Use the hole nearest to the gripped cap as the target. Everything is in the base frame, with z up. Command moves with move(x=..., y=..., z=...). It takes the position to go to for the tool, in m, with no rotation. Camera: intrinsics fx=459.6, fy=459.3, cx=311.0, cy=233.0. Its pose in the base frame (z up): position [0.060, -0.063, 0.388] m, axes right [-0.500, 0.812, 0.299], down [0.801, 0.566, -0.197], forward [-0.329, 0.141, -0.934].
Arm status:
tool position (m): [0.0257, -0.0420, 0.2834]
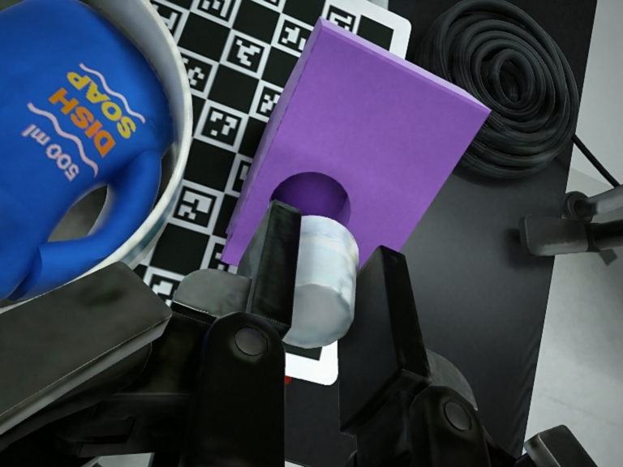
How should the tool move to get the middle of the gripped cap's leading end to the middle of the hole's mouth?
move(x=0.0056, y=-0.0457, z=0.2578)
